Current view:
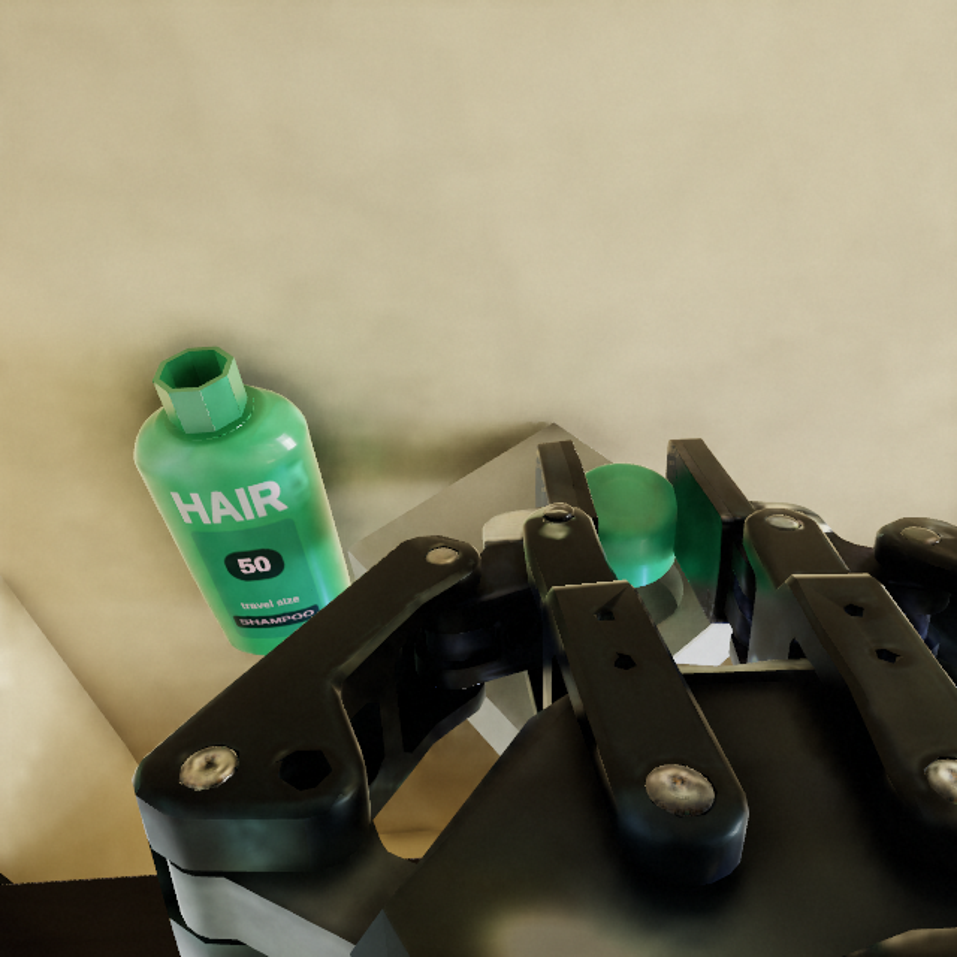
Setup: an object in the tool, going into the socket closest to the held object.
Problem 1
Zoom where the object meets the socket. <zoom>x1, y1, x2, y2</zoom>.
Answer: <zoom>510, 450, 710, 650</zoom>
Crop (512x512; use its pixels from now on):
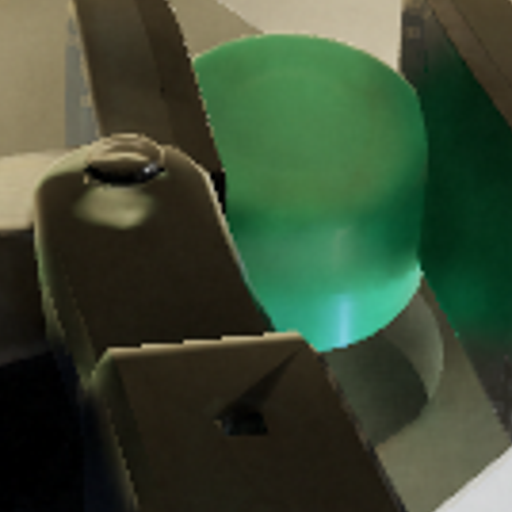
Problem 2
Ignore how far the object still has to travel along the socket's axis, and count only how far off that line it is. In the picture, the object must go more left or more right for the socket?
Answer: More right
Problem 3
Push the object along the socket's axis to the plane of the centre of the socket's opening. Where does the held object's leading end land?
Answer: (277, 300)
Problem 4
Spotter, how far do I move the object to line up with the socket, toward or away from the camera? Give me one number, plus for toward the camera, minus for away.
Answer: +4 mm
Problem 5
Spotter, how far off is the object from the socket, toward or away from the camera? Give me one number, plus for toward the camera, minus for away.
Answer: -4 mm
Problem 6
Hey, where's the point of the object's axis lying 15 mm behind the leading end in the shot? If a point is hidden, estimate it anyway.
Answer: (289, 121)
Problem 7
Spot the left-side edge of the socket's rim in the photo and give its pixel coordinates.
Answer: (154, 327)
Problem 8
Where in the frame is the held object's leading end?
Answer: (280, 248)
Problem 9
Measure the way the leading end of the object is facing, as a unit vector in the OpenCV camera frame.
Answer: [0.07, 0.73, 0.68]
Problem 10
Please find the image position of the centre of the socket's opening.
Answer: (296, 341)
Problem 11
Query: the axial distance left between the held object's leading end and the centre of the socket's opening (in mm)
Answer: 7 mm
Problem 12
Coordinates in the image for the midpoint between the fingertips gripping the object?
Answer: (272, 86)
